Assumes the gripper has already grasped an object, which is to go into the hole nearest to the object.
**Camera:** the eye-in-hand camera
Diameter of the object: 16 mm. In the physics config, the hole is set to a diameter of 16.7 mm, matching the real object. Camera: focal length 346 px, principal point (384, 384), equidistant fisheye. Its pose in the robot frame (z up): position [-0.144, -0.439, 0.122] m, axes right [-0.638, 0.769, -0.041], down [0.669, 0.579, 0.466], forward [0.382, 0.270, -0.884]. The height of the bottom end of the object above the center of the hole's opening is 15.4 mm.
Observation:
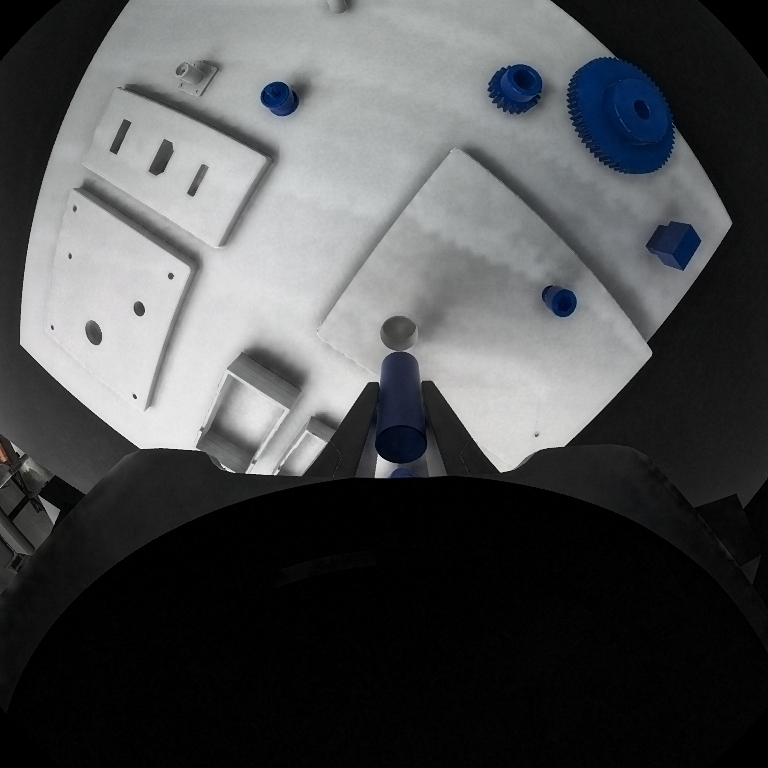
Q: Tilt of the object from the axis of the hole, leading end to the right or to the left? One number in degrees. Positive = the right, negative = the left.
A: 0
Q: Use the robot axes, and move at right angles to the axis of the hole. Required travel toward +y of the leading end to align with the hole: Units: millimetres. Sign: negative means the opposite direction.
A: -6.7
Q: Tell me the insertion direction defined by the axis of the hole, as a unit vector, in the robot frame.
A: [0.00, 0.00, -1.00]
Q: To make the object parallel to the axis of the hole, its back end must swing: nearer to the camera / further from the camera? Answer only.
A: Nearer
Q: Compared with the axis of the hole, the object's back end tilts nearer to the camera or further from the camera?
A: Further
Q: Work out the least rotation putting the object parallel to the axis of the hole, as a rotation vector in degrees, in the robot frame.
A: [3, -3, 0]
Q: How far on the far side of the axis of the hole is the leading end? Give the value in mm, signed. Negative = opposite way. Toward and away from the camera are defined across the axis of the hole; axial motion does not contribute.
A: 9.8
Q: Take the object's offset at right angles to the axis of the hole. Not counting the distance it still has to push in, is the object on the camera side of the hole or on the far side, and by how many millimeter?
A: On the far side, 9.8 mm.
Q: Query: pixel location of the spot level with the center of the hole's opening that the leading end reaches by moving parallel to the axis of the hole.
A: (400, 353)
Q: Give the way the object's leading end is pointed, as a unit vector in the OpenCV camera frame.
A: [0.03, -0.53, 0.85]
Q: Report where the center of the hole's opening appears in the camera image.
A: (399, 333)
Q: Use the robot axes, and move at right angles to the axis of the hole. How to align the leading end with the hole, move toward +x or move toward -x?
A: -x
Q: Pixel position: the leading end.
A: (400, 367)
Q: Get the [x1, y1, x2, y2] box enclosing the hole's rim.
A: [380, 315, 417, 350]
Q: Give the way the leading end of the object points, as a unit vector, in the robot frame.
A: [-0.05, -0.05, -1.00]
